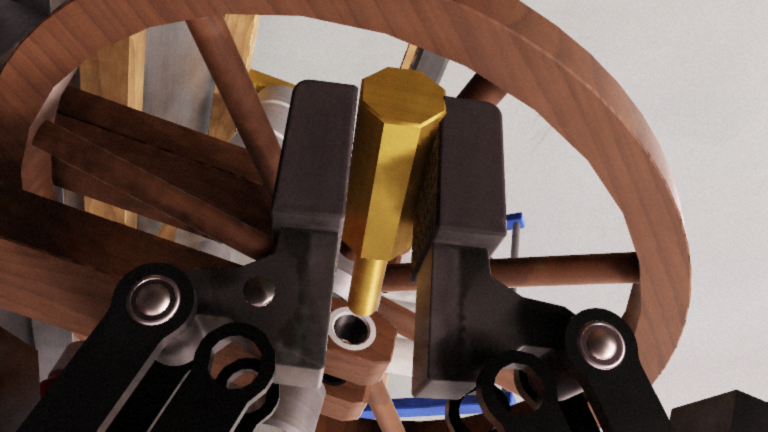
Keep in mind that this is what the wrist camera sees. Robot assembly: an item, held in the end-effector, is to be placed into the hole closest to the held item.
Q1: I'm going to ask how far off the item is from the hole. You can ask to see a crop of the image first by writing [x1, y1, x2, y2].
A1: [260, 150, 500, 390]
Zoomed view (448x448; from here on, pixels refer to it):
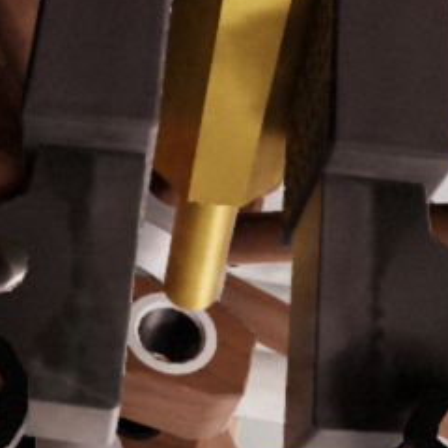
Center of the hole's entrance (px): (170, 333)
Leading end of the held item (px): (190, 291)
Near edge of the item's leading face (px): (181, 314)
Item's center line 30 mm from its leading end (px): (234, 68)
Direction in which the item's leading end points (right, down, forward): [-0.13, 0.64, 0.76]
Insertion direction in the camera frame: [-0.26, 0.68, 0.69]
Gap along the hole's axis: 7.2 mm
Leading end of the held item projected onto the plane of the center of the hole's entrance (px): (172, 336)
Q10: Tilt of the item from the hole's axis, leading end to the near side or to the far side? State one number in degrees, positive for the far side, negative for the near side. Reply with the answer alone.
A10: 6.4
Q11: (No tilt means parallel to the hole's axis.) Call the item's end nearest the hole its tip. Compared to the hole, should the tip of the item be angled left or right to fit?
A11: Left.
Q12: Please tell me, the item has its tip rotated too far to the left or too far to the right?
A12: Too far to the right.
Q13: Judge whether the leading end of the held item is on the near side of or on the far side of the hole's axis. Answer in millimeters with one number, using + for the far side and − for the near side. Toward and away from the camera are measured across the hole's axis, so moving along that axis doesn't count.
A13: -0.3
